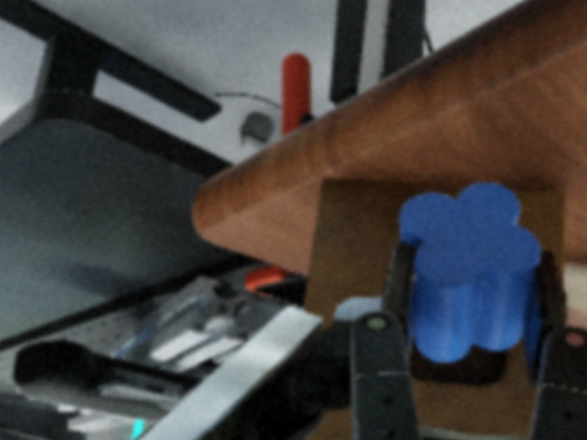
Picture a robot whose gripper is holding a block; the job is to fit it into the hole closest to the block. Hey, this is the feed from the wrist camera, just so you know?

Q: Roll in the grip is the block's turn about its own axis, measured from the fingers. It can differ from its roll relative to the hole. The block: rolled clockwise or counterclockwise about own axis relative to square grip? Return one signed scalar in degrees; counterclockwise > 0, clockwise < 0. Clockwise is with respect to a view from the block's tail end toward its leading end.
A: 19.7

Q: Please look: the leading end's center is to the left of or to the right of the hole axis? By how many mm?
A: 1.8 mm right

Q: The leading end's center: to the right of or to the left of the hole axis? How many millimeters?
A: 1.8 mm right

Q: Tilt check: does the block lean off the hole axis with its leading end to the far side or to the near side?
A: Near side

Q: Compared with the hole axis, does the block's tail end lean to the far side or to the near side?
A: Far side

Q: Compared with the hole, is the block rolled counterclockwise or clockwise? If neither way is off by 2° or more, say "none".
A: Counterclockwise

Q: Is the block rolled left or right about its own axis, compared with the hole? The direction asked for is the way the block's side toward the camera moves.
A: Right
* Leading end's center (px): [461, 311]
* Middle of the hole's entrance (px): [454, 327]
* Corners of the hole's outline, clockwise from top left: [402, 269], [514, 277], [509, 388], [391, 379]
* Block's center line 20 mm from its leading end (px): [464, 274]
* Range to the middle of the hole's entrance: 24.4 cm
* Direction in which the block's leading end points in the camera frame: [-0.01, 0.59, 0.81]
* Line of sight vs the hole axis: 16.3°
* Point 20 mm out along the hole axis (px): [455, 309]
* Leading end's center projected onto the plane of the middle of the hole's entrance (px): [459, 328]
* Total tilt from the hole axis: 16.9°
